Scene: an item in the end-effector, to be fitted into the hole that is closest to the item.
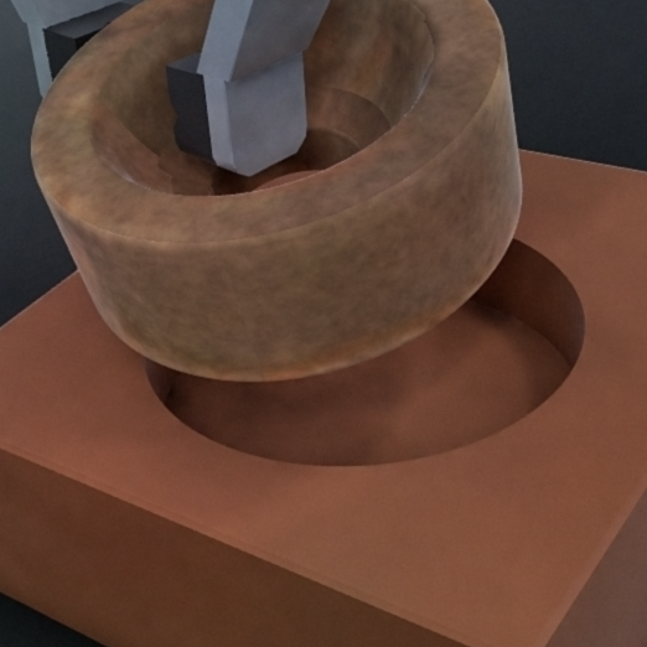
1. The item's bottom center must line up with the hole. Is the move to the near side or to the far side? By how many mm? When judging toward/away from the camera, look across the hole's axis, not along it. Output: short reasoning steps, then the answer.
Bottom at (298, 220), hole at (358, 322)
Gap along the axis ≈ 19.3 mm
Pushed straight in, it lands at (308, 310)
Its miss has a component of 17.6 px to the far side
Scale that way ≈ 3.04 px/mm
Offset = 17.6 / 3.04 = 5.8 mm
Answer: 5.8 mm to the near side
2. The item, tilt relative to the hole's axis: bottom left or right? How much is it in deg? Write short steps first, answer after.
Bottom at (298, 220)
30 mm back along its center line: (258, 82)
If it were straight, that would be at (279, 61)
The difference has a component of 22.7 px left
At about 6.15 px/mm, that's 22.7 / 6.15 = 3.7 mm
Its top leans asin(3.7 / 30) = 7° that way, so its bottom points right
Answer: 7° right
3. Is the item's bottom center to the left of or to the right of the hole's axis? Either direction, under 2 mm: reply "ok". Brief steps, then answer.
Bottom at (298, 220), hole at (358, 322)
Gap along the axis ≈ 19.3 mm
Pushed straight in, it lands at (308, 310)
Its miss has a component of 47.9 px left
Scale that way ≈ 5.46 px/mm
Offset = 47.9 / 5.46 = 8.8 mm
Answer: Left
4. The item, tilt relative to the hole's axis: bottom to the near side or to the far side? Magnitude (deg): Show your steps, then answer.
If it were straight, the item would be seen about 60° from end-on
It's seen about 50° from end-on
Its top leans 60 - 50 = 10° to the near side, so its bottom points to the far side
Answer: 10° to the far side
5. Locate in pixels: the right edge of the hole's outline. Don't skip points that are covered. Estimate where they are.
(580, 299)
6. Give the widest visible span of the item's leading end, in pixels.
442
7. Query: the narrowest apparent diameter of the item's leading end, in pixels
284
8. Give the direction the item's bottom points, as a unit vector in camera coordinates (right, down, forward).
[0.26, 0.68, 0.69]
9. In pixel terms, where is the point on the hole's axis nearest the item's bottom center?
(349, 230)
